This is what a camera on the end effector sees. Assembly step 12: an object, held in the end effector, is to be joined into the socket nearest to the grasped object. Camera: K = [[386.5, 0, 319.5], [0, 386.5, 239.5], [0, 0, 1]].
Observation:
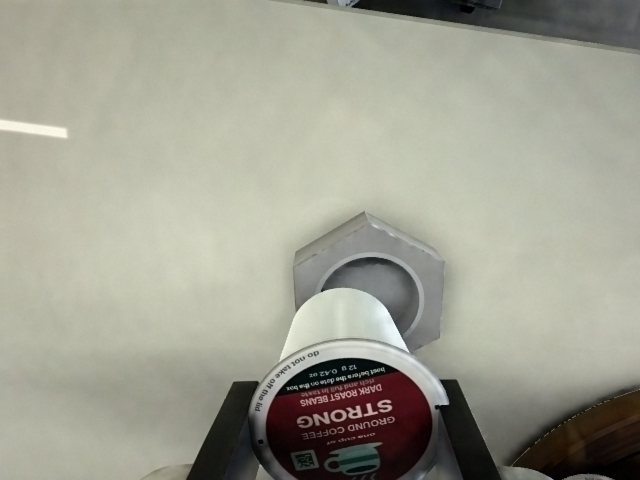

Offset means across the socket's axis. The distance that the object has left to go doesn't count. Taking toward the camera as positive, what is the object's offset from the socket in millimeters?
-1.4 mm
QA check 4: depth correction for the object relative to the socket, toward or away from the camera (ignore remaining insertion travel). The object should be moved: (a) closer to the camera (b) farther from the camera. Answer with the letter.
a
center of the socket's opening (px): (368, 304)
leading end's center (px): (341, 332)
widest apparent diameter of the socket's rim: 101 px
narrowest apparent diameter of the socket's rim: 90 px
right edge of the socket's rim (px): (419, 296)
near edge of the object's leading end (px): (333, 286)
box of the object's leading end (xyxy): [291, 286, 392, 375]
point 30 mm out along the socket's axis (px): (379, 350)
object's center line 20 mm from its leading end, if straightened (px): (344, 368)
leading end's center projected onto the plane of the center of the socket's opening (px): (340, 311)
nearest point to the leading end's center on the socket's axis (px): (373, 324)
